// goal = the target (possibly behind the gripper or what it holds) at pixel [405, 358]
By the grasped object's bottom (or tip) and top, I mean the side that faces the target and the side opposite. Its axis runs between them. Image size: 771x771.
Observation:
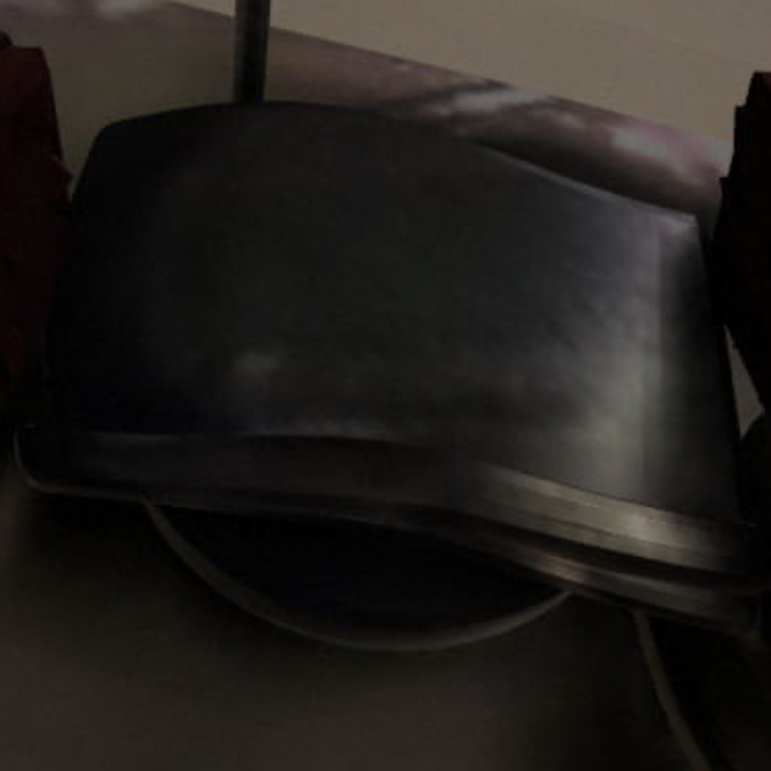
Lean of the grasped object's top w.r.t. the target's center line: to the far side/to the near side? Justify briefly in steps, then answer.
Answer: Bottom at (404,327)
10 mm back along its center line: (408,262)
If it were straight, that would be at (428,244)
The difference has a component of 20.9 px to the near side
At about 13.03 px/mm, that's 20.9 / 13.03 = 1.6 mm
Its top leans asin(1.6 / 10) = 9° that way, so its bottom points to the far side
Answer: Near side
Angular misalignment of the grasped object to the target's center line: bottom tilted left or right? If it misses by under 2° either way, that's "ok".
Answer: Right
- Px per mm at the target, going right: 13.5
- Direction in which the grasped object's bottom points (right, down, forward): [-0.03, 0.43, 0.90]
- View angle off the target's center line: 31°
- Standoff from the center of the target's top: 4.8 mm
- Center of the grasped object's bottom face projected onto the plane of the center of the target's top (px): (395,360)
